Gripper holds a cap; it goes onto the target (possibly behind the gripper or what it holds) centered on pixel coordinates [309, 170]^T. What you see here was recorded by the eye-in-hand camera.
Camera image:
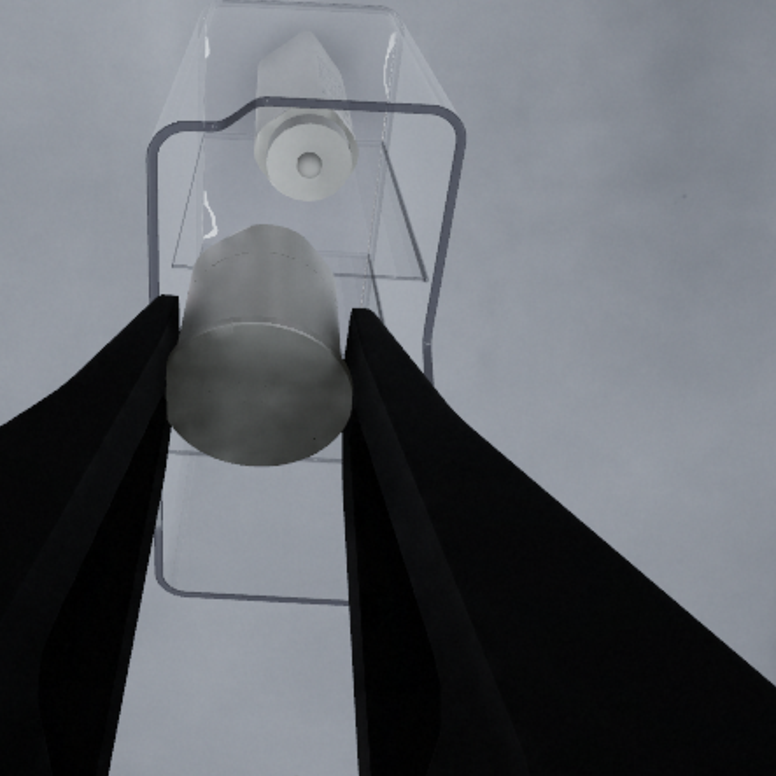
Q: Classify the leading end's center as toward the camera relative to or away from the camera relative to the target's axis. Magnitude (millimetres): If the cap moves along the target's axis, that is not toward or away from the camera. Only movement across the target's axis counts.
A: 0.7 mm toward

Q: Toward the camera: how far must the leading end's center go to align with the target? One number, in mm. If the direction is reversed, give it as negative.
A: -0.7

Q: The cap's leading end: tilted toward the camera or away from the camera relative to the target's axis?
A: Toward

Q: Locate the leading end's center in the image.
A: (263, 285)

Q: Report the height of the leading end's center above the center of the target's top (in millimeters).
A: 46.2

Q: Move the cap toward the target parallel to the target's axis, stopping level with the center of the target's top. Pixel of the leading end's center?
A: (267, 168)
